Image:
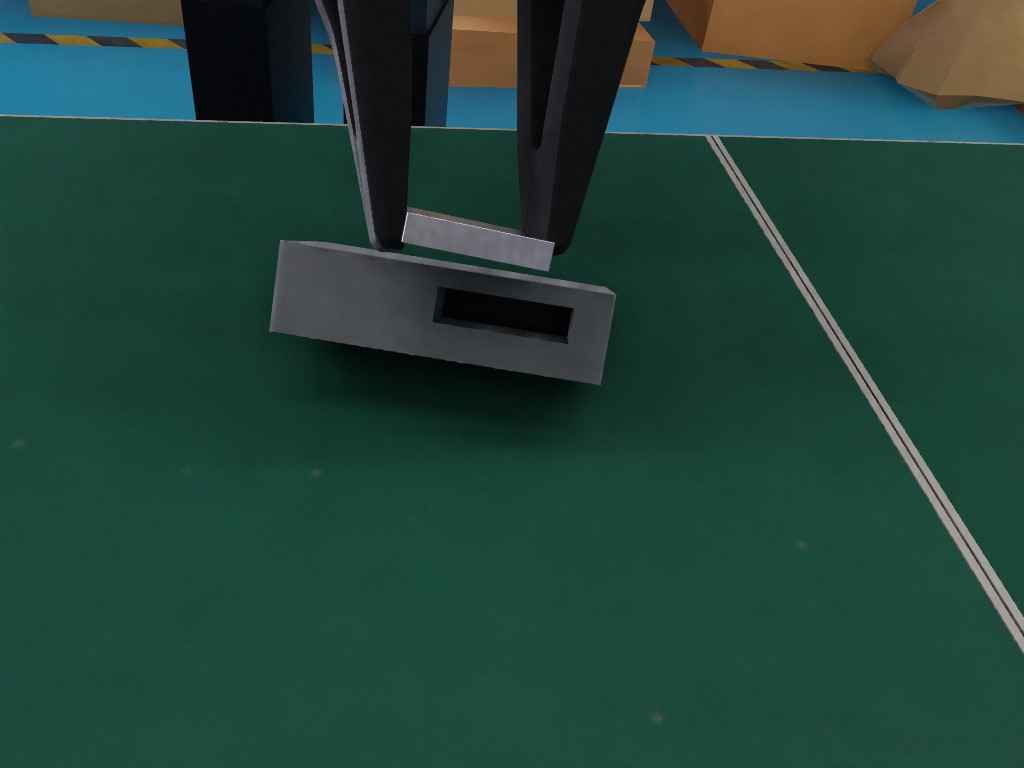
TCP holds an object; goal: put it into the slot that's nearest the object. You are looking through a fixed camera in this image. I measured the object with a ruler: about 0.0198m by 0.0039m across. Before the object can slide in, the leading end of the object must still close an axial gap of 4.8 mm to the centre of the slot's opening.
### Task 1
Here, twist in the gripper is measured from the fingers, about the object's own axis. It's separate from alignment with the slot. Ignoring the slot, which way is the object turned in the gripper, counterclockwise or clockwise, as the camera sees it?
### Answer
It's turned clockwise in the gripper.

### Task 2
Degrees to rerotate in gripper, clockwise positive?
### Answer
-9°

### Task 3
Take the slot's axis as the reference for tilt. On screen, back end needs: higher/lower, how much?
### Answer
Higher, 6°

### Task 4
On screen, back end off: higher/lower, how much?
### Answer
Lower, 6°

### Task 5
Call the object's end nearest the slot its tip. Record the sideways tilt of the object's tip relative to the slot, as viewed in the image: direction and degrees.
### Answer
Left, 14°

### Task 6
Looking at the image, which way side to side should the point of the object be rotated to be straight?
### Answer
Right

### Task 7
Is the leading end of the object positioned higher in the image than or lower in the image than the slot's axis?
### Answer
higher

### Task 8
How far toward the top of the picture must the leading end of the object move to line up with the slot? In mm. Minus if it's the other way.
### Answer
-13.0

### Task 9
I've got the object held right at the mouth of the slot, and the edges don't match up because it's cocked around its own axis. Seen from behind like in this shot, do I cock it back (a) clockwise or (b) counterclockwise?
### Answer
b
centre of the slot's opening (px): (503, 315)
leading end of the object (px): (456, 230)
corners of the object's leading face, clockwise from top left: (393, 203), (523, 230), (517, 256), (388, 230)
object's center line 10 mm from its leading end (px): (467, 236)
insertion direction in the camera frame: [0.04, -0.14, 0.99]
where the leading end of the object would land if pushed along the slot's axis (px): (460, 231)
